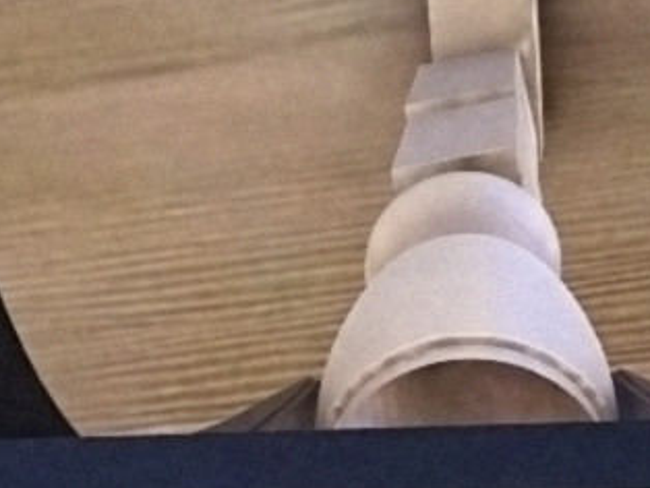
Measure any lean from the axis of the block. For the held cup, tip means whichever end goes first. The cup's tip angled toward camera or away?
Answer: away

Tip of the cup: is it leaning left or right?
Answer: Left.

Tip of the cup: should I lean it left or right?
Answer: Right.

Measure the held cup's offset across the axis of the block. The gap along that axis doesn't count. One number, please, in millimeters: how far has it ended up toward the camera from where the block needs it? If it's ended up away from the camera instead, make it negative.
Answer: -2.6 mm
